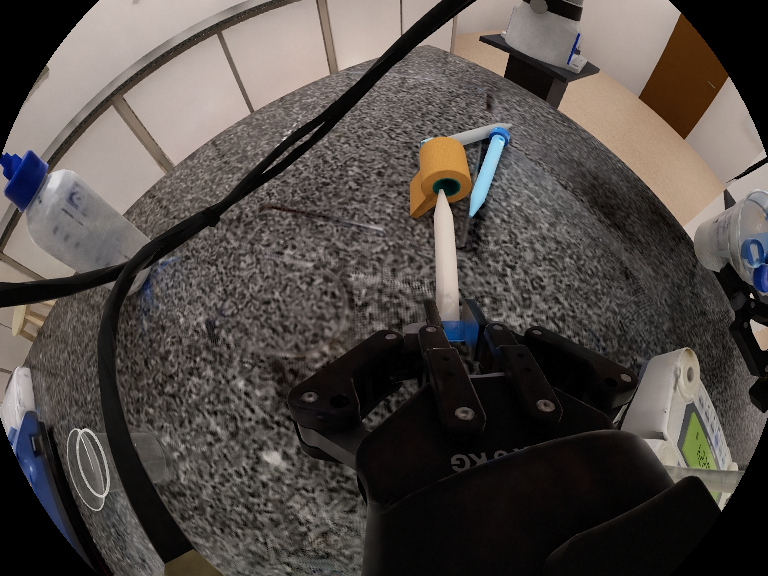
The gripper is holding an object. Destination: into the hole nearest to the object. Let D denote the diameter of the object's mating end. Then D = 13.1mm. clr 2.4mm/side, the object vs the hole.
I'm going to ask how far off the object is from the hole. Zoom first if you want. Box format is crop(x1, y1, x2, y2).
crop(370, 160, 470, 260)
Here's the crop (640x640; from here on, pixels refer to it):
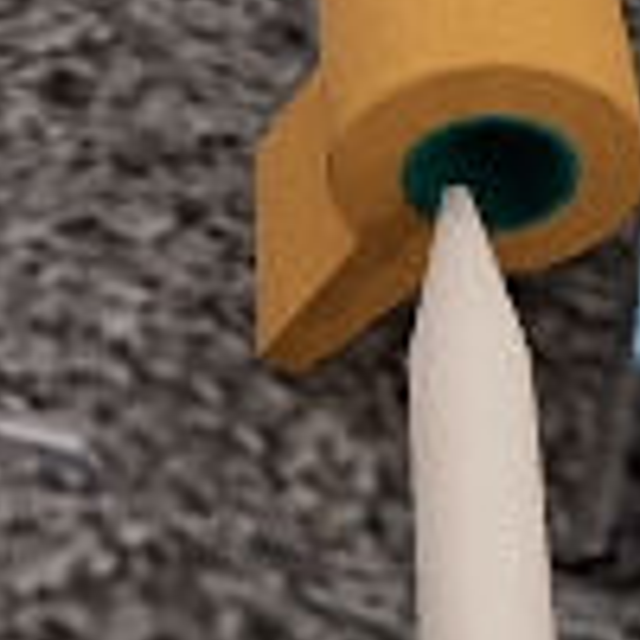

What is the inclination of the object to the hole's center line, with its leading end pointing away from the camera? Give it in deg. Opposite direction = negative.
-6.5

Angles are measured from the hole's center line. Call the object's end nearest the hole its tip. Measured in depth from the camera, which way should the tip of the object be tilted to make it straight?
Away from the camera
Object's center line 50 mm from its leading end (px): (484, 603)
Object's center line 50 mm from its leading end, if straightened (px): (489, 578)
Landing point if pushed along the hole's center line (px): (454, 182)
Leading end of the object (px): (455, 193)
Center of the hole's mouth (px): (489, 176)
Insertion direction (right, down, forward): [0.04, -0.93, 0.36]
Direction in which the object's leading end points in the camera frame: [0.02, -0.97, 0.25]

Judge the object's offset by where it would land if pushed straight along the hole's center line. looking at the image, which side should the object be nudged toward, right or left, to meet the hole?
right
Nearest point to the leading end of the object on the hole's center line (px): (491, 188)
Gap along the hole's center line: 1.8 mm
